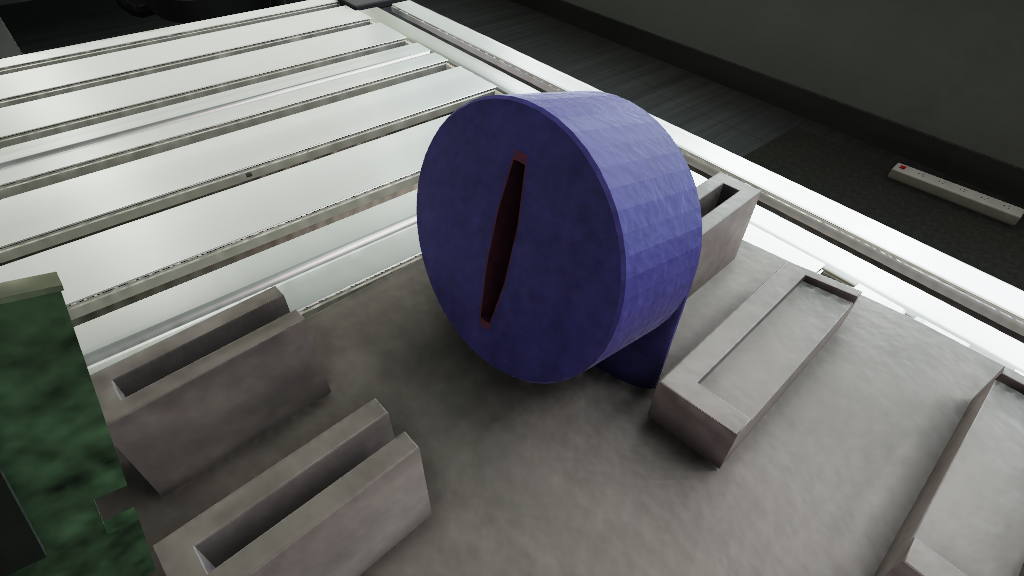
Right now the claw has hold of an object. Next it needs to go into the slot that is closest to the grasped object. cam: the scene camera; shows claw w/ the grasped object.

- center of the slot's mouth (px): (500, 249)
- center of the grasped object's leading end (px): (118, 452)
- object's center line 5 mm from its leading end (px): (30, 487)
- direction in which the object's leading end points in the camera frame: [0.71, -0.27, 0.65]
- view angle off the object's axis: 88°
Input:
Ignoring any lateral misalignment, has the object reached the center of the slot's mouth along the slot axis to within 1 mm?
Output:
no
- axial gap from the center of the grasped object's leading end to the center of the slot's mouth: 61.8 mm
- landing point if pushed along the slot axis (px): (609, 256)
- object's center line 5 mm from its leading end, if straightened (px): (30, 487)
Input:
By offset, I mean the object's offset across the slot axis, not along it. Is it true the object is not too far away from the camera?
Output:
Yes
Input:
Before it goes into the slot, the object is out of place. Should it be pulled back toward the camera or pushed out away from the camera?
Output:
Pushed out
